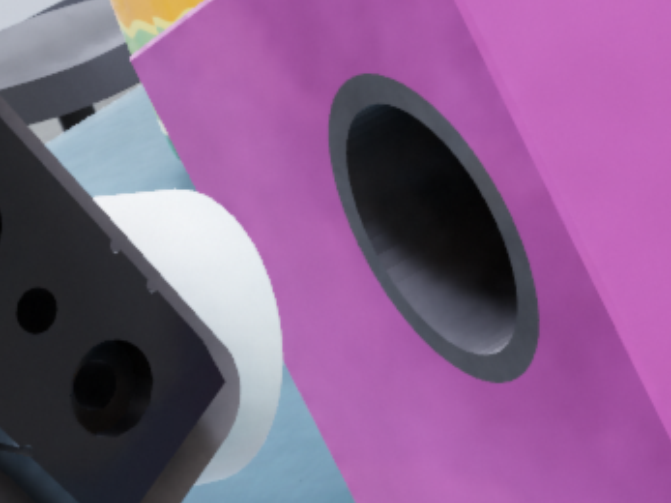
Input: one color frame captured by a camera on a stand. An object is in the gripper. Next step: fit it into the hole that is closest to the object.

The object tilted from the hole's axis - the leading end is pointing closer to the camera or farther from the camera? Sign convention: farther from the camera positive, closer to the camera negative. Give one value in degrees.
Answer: 19
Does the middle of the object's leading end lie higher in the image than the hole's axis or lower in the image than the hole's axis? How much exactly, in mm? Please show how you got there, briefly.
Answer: Leading end at [191, 335], hole at [428, 231]
Gap along the axis ≈ 25.4 mm
Pushed straight in, it lands at [426, 207]
Its miss has a component of 21.5 px up in the image
Scale that way ≈ 10.82 px/mm
Offset = 21.5 / 10.82 = 2.0 mm
So: 2.0 mm higher
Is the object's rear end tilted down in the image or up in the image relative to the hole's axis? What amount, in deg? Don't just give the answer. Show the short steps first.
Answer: Leading end at [191, 335]
10 mm back along its center line: [90, 351]
If it were straight, that would be at [88, 390]
The difference has a component of 32.5 px up in the image
At about 12.17 px/mm, that's 32.5 / 12.17 = 2.7 mm
Its rear end leans asin(2.7 / 10) = 16° that way, so its leading end points down in the image
So: 16° up
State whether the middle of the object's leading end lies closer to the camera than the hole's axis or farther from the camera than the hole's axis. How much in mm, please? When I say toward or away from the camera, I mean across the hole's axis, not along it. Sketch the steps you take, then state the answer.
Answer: Leading end at [191, 335], hole at [428, 231]
Gap along the axis ≈ 25.4 mm
Pushed straight in, it lands at [426, 207]
Its miss has a component of 9.5 px closer to the camera
Scale that way ≈ 4.72 px/mm
Offset = 9.5 / 4.72 = 2.0 mm
So: 2.0 mm closer
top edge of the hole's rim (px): [361, 109]
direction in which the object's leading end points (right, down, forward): [0.70, -0.08, 0.71]
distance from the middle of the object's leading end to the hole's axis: 2.8 mm
